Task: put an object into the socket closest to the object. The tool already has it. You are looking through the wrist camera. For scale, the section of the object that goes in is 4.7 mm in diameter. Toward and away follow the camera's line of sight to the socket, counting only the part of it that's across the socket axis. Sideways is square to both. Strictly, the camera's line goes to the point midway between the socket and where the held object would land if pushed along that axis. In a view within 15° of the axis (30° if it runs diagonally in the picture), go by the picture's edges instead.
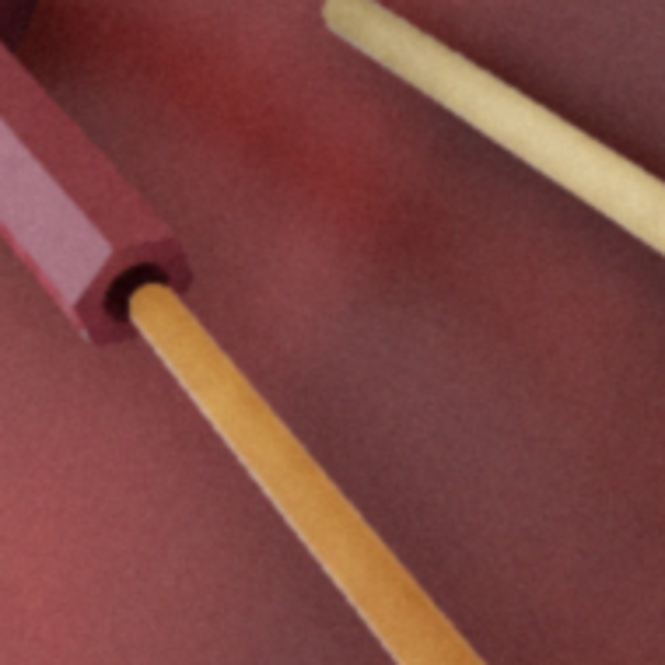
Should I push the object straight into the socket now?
No. Swing the object's tail end 3° closer to the camera, pivoting on its leading end. Then slide it straight in.

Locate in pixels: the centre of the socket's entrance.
(135, 292)

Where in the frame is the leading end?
(144, 296)

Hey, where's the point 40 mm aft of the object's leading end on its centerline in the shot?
(418, 636)

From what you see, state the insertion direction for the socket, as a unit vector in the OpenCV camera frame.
[-0.45, -0.55, 0.71]

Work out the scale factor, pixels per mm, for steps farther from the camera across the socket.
7.4

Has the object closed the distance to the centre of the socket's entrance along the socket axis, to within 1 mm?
Yes

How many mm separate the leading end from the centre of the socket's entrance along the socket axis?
1 mm

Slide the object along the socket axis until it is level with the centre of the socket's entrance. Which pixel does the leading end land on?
(140, 292)

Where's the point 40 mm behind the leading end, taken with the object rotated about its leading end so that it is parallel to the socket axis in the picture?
(420, 615)

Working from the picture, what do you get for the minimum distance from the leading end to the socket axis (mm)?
1 mm

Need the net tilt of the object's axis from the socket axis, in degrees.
4°
